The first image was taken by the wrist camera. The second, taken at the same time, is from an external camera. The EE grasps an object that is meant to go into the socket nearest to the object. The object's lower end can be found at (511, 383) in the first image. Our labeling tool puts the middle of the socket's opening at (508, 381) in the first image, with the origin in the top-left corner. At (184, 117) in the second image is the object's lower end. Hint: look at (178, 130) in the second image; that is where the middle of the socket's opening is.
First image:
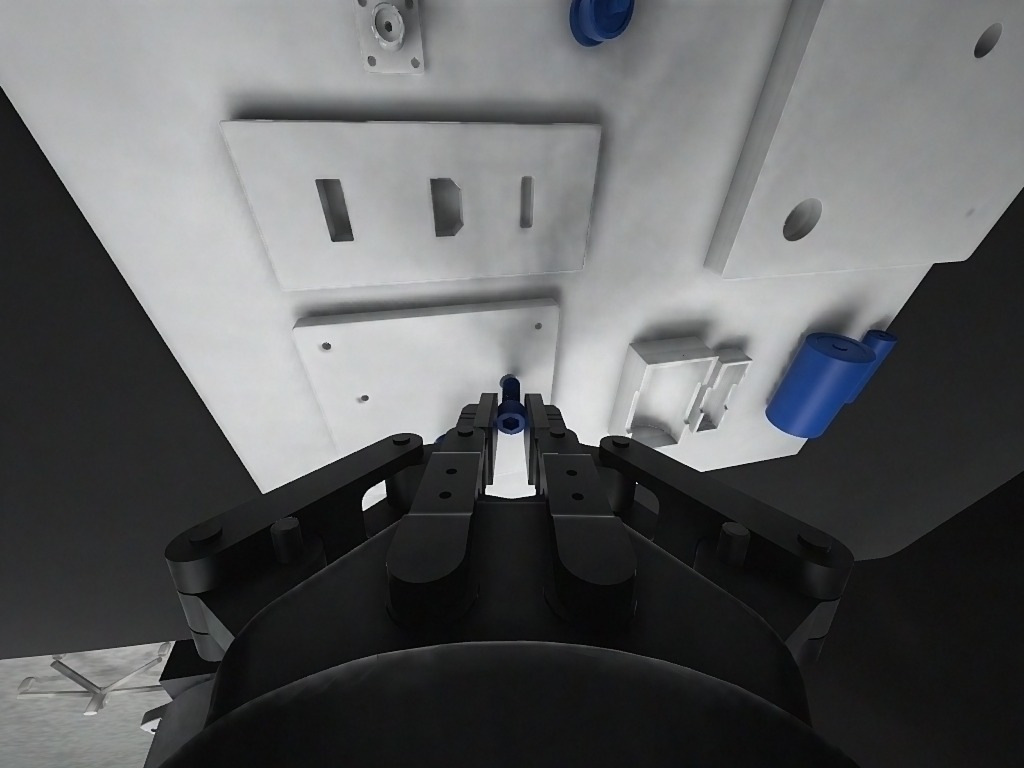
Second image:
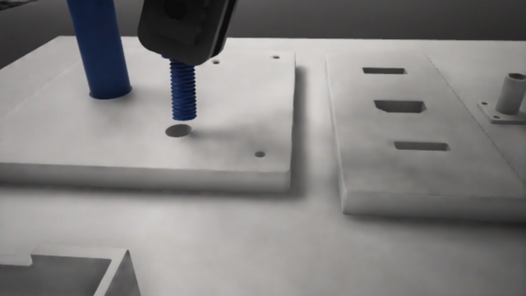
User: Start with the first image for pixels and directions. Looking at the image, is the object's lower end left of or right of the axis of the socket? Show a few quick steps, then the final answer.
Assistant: Leading end at (511, 383), socket at (508, 381)
Gap along the axis ≈ 5.0 mm
Pushed straight in, it lands at (509, 377)
Its miss has a component of 1.8 px right
Scale that way ≈ 2.03 px/mm
Offset = 1.8 / 2.03 = 0.9 mm
Final answer: right
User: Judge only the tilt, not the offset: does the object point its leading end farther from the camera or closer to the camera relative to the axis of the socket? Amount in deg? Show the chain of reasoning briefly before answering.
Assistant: Leading end at (511, 383)
20 mm back along its center line: (511, 410)
If it were straight, that would be at (521, 410)
The difference has a component of 2.6 px closer to the camera
At about 1.66 px/mm, that's 2.6 / 1.66 = 1.6 mm
Its rear end leans asin(1.6 / 20) = 5° that way, so its leading end points farther from the camera
Final answer: 5 degrees farther
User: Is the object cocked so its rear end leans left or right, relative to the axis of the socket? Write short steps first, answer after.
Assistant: Leading end at (511, 383)
20 mm back along its center line: (511, 410)
If it were straight, that would be at (521, 410)
The difference has a component of 9.6 px left
At about 2.28 px/mm, that's 9.6 / 2.28 = 4.2 mm
Its rear end leans asin(4.2 / 20) = 12° that way, so its leading end points right
Final answer: left
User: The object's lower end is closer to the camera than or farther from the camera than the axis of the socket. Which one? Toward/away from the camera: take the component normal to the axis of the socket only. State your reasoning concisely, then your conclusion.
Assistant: The first image: leading end at (511, 383), socket at (508, 381)
The second image: leading end at (184, 117), socket at (178, 130)
Let g be the gap along the axis, d the offset away from the first image's camera, and s the offset to the right in the first image
s ≈ 0.9 mm
In the first image it looks 1.2 mm out along the axis: 0.63 g + 0.78 d = 1.2
In the second image it looks 4.0 mm out along the axis: 0.88 g + 0.02 d - 0.48 s = 4.0
Solving: g = 5.1 mm, d = -2.6 mm
Final answer: closer
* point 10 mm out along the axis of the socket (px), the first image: (513, 394)
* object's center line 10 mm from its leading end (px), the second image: (183, 88)
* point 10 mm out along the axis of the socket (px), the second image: (175, 104)
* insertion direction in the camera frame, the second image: [0.01, 0.85, 0.53]
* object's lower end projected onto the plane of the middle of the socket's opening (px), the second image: (186, 130)
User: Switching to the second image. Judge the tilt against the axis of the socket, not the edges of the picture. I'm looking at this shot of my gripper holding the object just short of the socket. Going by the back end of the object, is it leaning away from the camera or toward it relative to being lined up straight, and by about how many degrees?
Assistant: Away from the camera, 12°
